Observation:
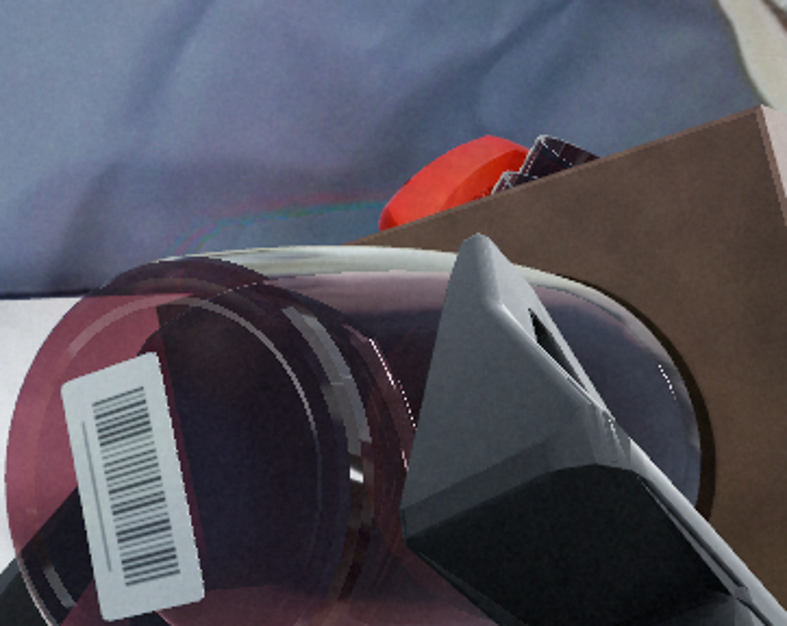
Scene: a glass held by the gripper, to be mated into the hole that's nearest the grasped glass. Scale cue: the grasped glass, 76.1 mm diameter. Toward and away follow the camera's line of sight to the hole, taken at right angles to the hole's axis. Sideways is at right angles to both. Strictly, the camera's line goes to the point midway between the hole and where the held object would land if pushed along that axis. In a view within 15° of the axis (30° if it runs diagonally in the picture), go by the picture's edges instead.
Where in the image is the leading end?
(512, 453)

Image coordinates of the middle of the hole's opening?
(532, 452)

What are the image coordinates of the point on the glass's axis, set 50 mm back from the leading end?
(415, 459)

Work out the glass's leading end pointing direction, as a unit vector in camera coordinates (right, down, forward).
[0.50, 0.08, 0.86]

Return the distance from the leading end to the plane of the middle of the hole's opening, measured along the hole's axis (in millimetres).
11 mm

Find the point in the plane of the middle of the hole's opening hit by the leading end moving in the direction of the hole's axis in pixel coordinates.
(533, 446)

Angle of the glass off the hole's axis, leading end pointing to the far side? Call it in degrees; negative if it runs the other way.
8

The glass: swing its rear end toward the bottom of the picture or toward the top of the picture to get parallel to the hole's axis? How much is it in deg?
Down, 5 deg

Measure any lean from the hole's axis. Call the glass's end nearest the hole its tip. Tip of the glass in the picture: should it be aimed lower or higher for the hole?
higher
